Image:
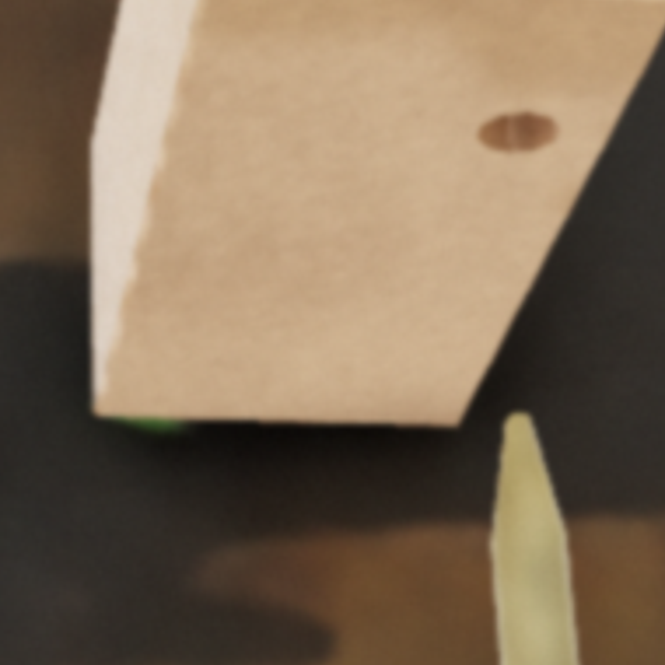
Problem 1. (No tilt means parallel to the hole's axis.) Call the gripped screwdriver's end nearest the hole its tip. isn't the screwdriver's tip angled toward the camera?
no
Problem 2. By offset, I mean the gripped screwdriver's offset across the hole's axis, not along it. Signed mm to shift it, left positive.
-2.0 mm
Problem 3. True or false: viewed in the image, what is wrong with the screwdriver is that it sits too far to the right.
False
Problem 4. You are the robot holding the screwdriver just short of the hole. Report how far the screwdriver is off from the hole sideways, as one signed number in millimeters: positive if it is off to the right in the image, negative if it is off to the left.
-2.0 mm
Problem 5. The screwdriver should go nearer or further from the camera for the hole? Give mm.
Further, 5.9 mm.
